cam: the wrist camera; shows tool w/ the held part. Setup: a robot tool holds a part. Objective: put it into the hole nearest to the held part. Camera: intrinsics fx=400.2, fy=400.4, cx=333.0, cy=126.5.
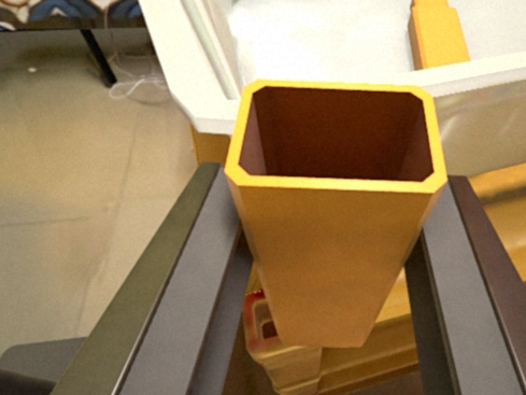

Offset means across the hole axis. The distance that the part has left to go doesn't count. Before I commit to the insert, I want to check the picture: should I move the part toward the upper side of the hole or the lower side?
Move it toward the upper side in the picture.
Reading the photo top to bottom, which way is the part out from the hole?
Toward the bottom
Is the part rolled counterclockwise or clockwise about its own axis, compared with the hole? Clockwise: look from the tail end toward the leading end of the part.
Clockwise
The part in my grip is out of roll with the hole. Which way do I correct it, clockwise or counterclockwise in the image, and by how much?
Counterclockwise, by 16°.
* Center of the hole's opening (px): (284, 313)
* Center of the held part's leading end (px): (322, 326)
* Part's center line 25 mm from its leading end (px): (323, 311)
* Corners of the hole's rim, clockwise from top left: (251, 301), (309, 286), (317, 325), (256, 342)
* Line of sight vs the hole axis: 14 degrees
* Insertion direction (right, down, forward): [-0.05, 0.62, 0.78]
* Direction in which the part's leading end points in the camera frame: [-0.04, 0.62, 0.78]
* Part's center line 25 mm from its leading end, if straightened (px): (324, 311)
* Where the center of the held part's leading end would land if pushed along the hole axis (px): (322, 327)
